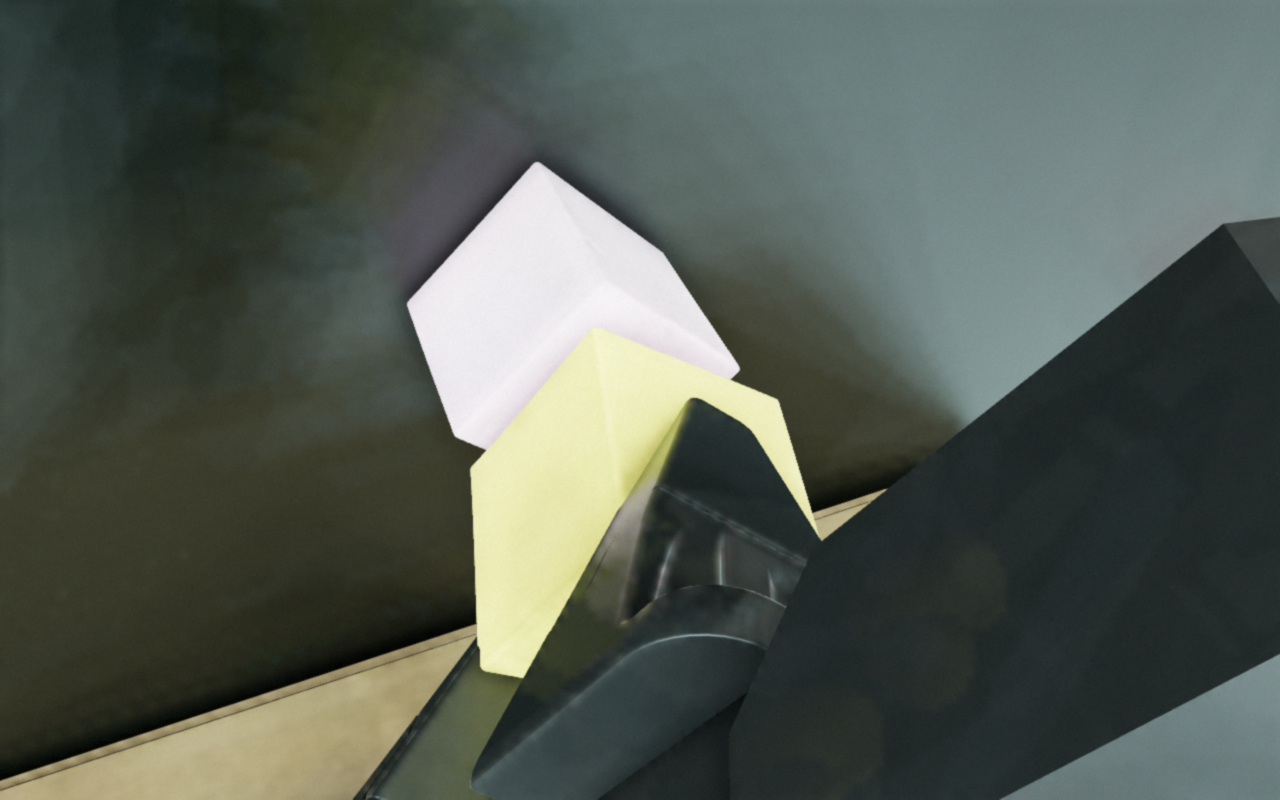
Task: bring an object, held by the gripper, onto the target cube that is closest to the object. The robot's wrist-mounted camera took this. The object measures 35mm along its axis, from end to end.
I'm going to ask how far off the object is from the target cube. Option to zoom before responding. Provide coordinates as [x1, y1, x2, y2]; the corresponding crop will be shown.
[340, 120, 850, 630]
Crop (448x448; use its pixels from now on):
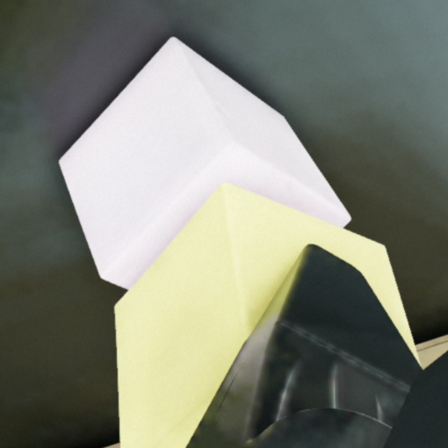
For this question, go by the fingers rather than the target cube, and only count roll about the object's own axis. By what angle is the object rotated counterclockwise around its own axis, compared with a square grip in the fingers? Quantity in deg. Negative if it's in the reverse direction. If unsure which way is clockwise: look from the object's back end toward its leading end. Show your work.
Across its leading end, its midline runs from [163, 243] to [324, 301]
Square in the fingers, that would run from [163, 243] to [324, 300]
So it's rolled about 0°
Answer: 0
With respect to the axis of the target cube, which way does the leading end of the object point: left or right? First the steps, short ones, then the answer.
Leading end at [248, 274]
10 mm back along its center line: [256, 319]
If it were straight, that would be at [269, 314]
The difference has a component of 13.9 px left
At about 5.97 px/mm, that's 13.9 / 5.97 = 2.3 mm
Its back end leans asin(2.3 / 10) = 13° that way, so its leading end points right
Answer: Right
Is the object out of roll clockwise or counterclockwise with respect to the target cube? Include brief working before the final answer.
Across its leading end, its midline runs from [163, 243] to [324, 301]
Matched to the target cube, that would run from [178, 230] to [310, 312]
So it's rolled about 13° counterclockwise
Answer: Counterclockwise
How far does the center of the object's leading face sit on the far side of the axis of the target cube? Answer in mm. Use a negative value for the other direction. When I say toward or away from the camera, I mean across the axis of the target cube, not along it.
-1.9
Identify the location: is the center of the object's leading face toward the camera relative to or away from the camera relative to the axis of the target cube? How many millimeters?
Toward, 1.9 mm
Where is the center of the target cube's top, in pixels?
[231, 248]
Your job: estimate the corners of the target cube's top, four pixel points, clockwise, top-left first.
[234, 140], [355, 220], [230, 337], [97, 279]
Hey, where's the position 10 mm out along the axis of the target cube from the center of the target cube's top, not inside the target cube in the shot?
[251, 286]
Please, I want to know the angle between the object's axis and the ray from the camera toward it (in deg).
50 degrees
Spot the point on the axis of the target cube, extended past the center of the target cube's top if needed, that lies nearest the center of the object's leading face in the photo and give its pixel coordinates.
[248, 281]
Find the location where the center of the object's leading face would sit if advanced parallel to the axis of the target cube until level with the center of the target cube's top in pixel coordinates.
[231, 240]
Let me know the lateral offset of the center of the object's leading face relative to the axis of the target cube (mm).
2.0 mm
